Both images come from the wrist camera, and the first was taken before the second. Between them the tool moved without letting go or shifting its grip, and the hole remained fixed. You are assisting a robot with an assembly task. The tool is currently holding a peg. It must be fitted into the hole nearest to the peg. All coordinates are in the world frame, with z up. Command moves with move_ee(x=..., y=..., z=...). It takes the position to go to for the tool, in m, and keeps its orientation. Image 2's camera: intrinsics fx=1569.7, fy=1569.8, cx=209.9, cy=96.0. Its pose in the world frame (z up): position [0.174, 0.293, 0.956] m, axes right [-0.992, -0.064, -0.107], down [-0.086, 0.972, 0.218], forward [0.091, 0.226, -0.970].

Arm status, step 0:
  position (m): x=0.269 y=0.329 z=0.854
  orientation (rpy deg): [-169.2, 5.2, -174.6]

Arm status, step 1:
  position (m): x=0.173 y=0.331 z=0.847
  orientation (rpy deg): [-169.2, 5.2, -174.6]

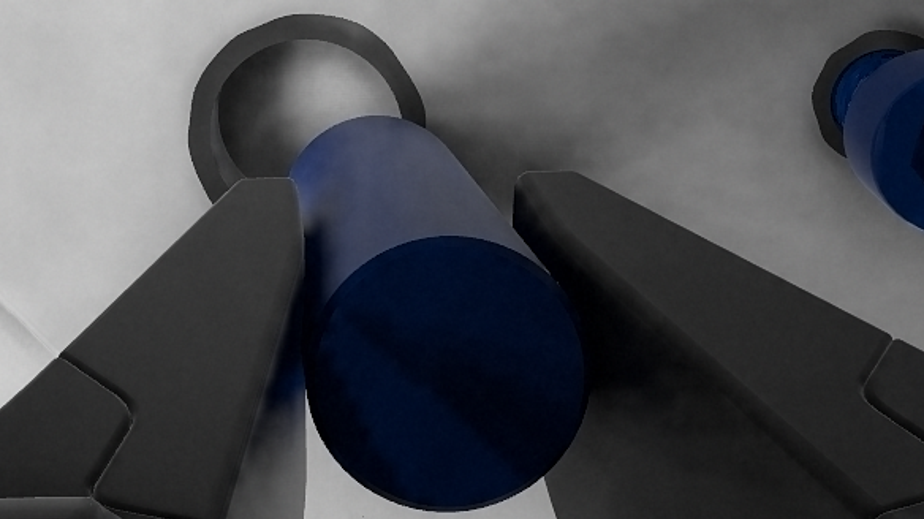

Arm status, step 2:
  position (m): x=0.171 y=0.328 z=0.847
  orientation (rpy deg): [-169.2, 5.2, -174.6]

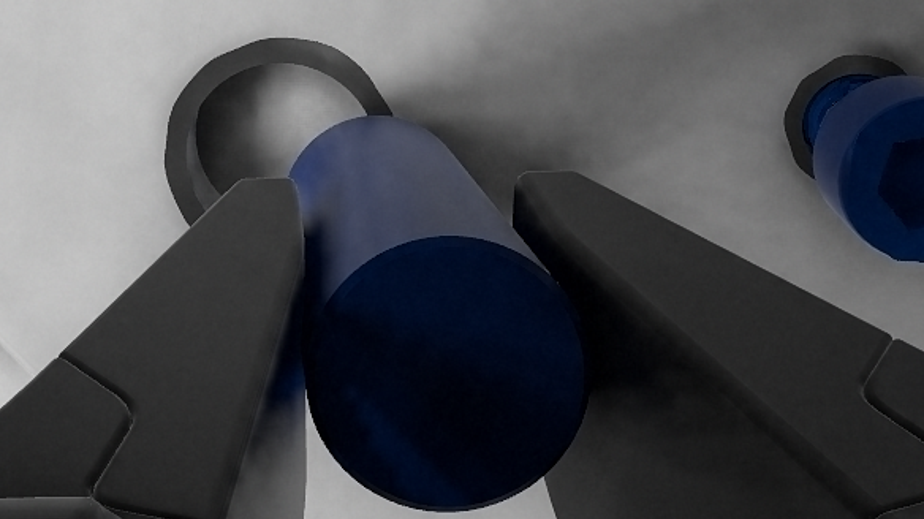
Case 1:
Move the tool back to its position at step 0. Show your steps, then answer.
Now at x=0.171 y=0.328 z=0.847
Move by x=0.098 y=0.001 z=0.007
x: 0.171 + 0.098 = 0.269
y: 0.328 + 0.001 = 0.329
z: 0.847 + 0.007 = 0.854
Answer: move_ee(x=0.269, y=0.329, z=0.854)
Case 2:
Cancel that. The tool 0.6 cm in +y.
move_ee(x=0.171, y=0.334, z=0.847)
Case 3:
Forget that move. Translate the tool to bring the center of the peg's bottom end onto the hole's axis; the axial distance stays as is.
move_ee(x=0.180, y=0.325, z=0.847)
